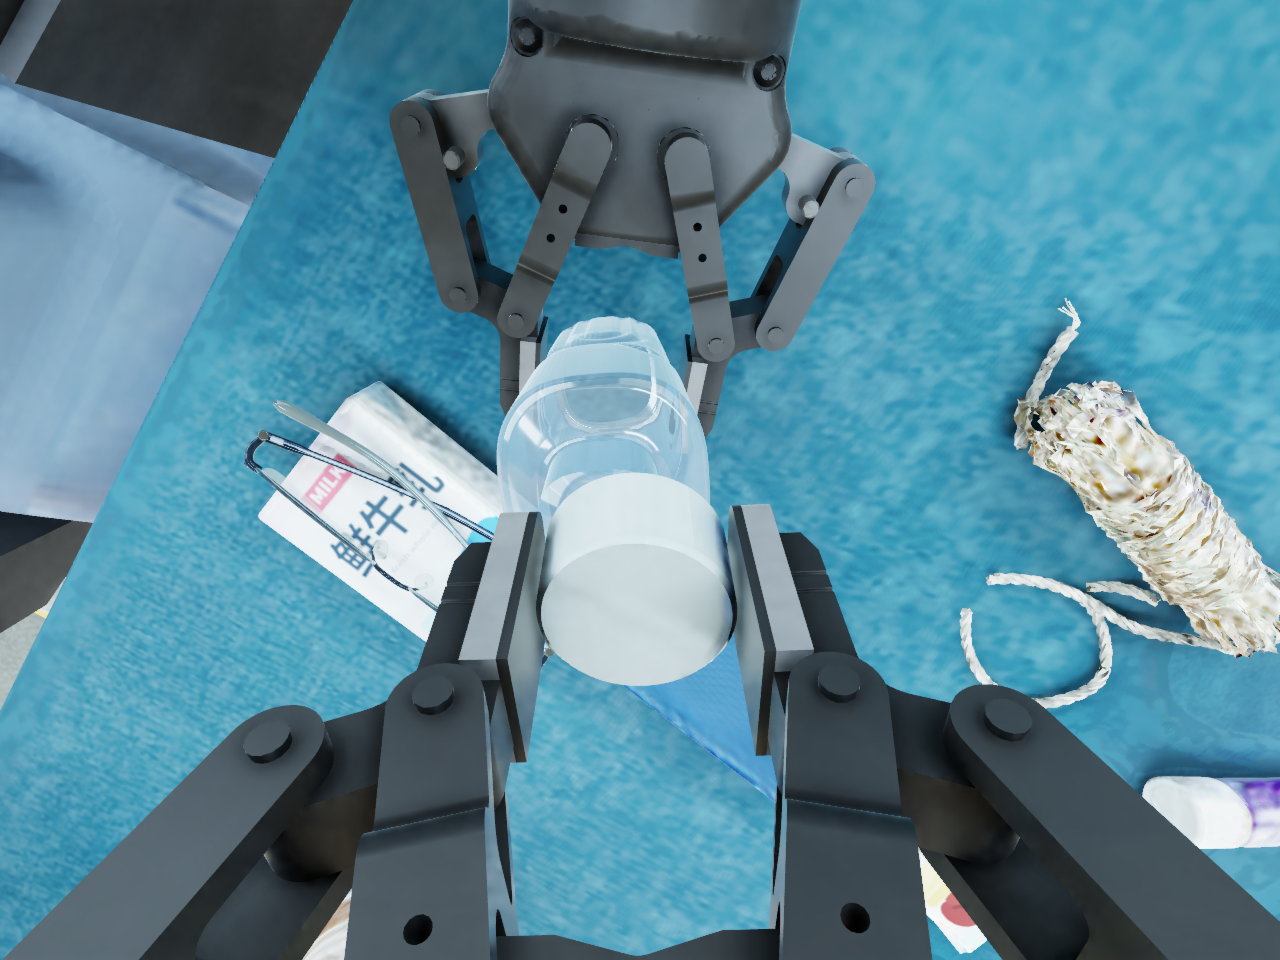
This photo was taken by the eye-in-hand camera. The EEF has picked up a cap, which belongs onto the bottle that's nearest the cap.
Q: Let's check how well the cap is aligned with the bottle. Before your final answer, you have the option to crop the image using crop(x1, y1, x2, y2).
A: crop(480, 420, 810, 750)
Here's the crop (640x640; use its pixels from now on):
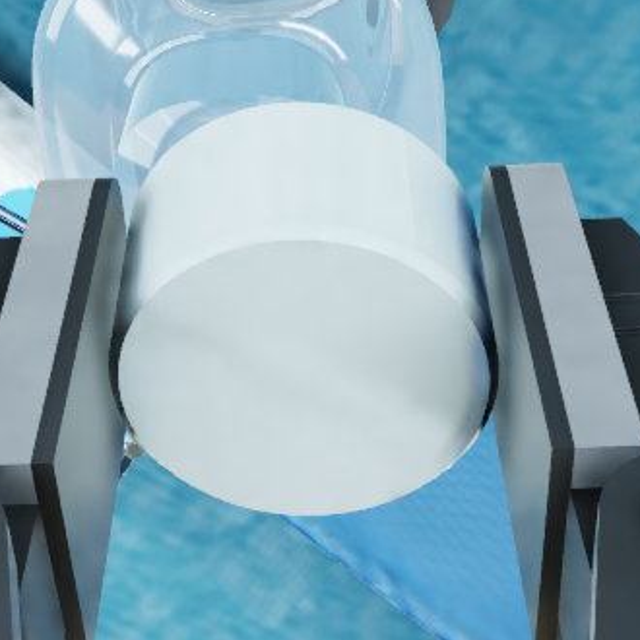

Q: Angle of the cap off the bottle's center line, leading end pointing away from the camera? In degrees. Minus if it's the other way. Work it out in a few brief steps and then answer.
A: Leading end at (303,251)
10 mm back along its center line: (303,322)
If it were straight, that would be at (306,294)
The difference has a component of 29.2 px away from the camera
At about 10.17 px/mm, that's 29.2 / 10.17 = 2.9 mm
Its rear end leans asin(2.9 / 10) = 17° that way, so its leading end points toward the camera
Answer: -17

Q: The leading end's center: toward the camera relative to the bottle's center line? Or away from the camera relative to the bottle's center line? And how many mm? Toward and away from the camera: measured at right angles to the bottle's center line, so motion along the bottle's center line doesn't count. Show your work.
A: Leading end at (303,251), bottle at (238,220)
Gap along the axis ≈ 7.6 mm
Pushed straight on, it lands at (301,222)
Its miss has a component of 3.5 px away from the camera
Scale that way ≈ 9.2 px/mm
Offset = 3.5 / 9.2 = 0.4 mm
Answer: away, 0.4 mm

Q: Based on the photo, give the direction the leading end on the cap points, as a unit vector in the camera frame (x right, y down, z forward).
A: [0.00, -0.56, 0.83]

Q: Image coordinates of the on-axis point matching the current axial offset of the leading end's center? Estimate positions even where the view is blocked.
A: (237,249)
